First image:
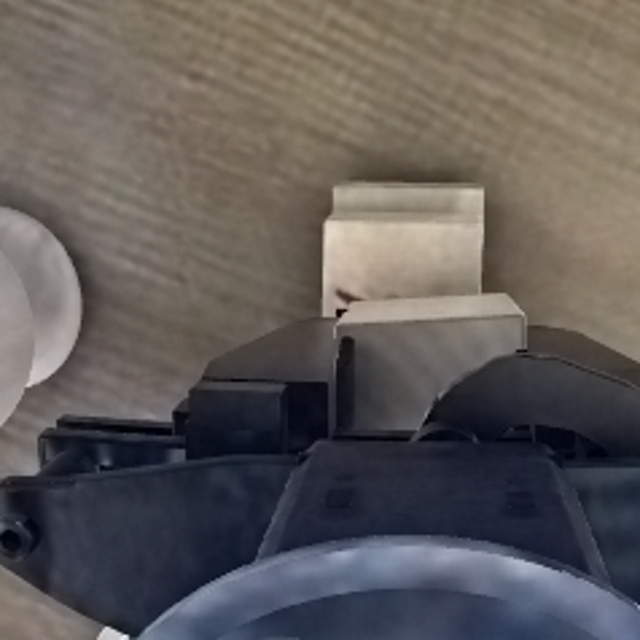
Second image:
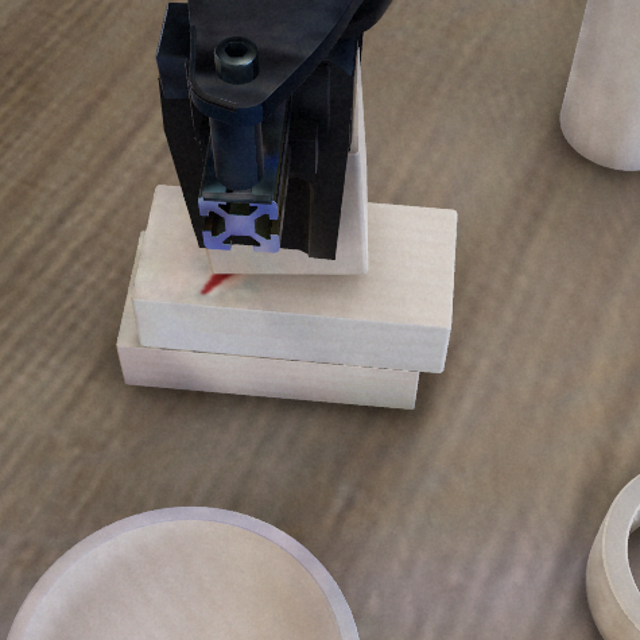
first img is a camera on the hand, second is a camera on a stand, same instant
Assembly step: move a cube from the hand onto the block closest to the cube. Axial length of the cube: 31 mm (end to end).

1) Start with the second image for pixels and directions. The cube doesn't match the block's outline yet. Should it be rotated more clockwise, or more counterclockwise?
It should be rotated more clockwise.
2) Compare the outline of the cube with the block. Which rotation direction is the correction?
Clockwise
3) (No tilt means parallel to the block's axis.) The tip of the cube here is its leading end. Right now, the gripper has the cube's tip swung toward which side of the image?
Right
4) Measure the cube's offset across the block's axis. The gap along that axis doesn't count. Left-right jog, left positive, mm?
-1.4 mm
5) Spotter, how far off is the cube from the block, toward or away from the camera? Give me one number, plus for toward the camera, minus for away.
-5.7 mm
